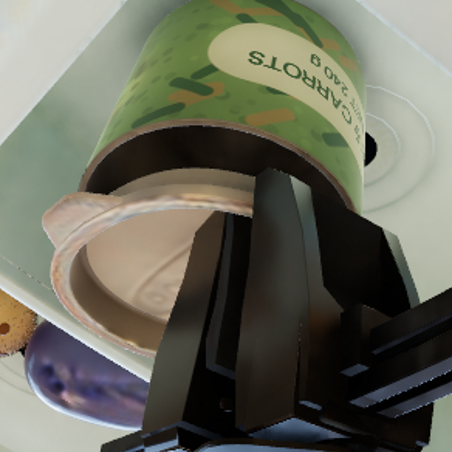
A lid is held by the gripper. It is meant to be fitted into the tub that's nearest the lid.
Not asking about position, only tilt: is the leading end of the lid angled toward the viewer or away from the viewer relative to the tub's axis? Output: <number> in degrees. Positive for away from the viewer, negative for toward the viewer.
-7

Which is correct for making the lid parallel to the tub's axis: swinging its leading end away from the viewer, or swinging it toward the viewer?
Away

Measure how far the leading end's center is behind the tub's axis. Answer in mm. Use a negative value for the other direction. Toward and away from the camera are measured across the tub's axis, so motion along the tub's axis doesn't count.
0.2

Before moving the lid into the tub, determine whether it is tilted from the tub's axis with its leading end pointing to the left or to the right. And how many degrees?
Left, 6 degrees

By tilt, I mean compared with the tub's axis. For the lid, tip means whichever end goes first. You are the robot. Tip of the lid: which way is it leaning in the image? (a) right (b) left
b

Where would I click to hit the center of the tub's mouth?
(215, 234)

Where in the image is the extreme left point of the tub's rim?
(83, 199)

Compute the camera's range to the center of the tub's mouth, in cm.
18.0 cm

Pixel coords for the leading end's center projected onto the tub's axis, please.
(209, 257)

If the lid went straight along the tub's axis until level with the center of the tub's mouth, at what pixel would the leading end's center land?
(213, 234)
